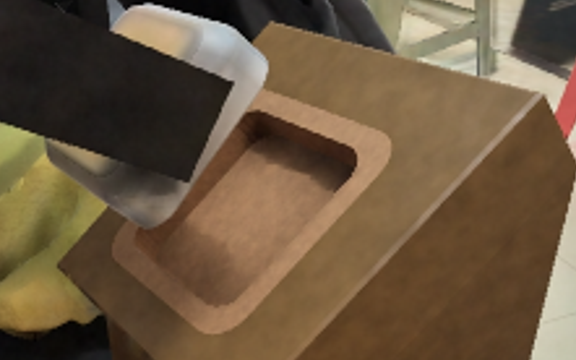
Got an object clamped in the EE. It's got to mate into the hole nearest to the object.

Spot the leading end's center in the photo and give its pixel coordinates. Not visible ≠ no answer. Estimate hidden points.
(167, 128)

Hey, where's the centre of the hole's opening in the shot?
(235, 202)

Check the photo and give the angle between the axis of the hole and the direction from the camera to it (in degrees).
51°

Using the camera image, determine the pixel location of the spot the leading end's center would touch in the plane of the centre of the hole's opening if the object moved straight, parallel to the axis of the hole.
(231, 199)

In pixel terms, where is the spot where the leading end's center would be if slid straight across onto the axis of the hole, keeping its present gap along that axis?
(171, 131)

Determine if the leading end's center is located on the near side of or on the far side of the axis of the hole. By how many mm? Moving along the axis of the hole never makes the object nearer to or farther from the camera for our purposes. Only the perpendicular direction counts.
Far side, 1.6 mm

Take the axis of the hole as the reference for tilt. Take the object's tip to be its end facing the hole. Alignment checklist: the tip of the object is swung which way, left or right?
right

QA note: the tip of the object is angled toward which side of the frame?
Right

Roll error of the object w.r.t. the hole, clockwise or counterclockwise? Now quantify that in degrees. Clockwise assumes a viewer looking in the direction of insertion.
0°

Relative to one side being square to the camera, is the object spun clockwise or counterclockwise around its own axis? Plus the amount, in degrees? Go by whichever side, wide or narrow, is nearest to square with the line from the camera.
Counterclockwise, 6°
